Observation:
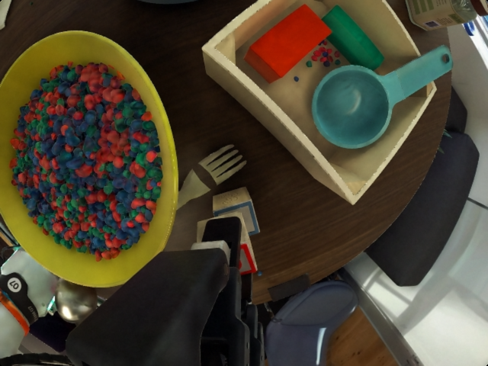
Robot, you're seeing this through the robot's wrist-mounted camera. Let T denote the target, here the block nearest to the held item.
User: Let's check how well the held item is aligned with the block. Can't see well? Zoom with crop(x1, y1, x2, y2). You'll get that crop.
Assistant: crop(160, 180, 280, 300)
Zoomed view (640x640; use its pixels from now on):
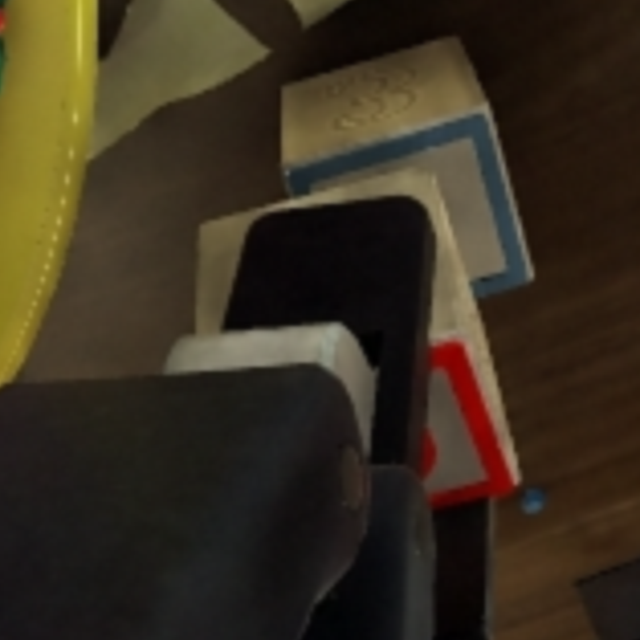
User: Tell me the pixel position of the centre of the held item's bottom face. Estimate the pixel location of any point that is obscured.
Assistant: (346, 274)
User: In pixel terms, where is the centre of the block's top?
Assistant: (412, 231)
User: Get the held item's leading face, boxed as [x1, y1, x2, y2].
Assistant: [196, 157, 481, 374]
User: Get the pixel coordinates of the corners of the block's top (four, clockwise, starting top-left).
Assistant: (282, 172), (486, 112), (532, 283), (344, 337)
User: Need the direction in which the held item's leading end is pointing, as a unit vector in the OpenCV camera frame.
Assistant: [-0.15, -0.50, 0.85]
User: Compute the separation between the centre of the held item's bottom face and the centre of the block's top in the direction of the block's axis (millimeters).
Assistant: 10.1
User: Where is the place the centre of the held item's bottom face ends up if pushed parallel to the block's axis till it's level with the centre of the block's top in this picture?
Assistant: (342, 237)
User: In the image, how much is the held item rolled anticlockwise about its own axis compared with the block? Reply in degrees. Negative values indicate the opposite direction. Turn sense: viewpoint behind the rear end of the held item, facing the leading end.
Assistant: 1
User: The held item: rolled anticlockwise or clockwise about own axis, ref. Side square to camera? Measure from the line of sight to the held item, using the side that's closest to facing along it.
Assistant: anticlockwise
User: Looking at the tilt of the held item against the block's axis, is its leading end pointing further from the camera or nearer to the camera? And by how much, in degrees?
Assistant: 12 deg nearer
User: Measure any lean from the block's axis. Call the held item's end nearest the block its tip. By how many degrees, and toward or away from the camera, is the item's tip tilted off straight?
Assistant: 12 degrees, toward the camera.
